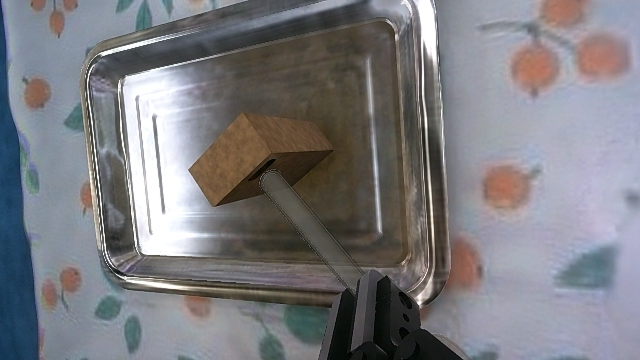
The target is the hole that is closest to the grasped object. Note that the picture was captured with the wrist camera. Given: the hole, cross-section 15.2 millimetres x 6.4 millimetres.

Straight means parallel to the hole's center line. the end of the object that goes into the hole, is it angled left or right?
left
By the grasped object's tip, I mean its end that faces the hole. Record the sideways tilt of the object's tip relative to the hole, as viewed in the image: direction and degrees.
Left, 5°
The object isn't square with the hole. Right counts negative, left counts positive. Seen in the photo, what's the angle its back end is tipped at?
-5°
